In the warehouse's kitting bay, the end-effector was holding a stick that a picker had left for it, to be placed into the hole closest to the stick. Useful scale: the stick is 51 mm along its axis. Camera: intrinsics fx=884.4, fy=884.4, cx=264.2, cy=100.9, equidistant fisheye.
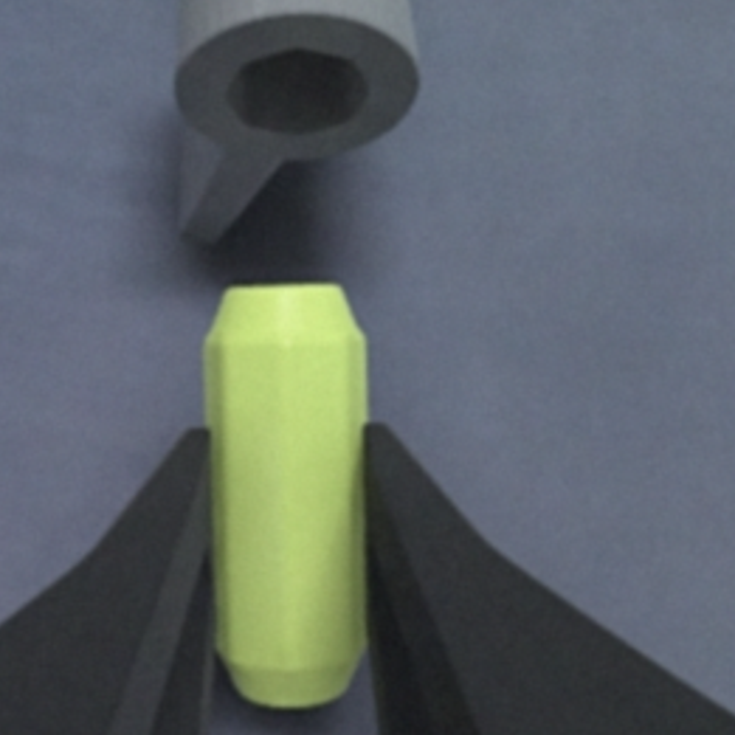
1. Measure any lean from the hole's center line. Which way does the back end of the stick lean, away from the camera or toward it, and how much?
Away from the camera, 23.1 degrees.
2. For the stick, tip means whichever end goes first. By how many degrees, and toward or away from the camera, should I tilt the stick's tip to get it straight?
23.1 degrees, away from the camera.
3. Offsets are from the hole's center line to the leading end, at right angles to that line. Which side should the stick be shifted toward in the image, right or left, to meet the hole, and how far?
Right, 3 mm
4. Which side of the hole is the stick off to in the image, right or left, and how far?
Left, 3 mm
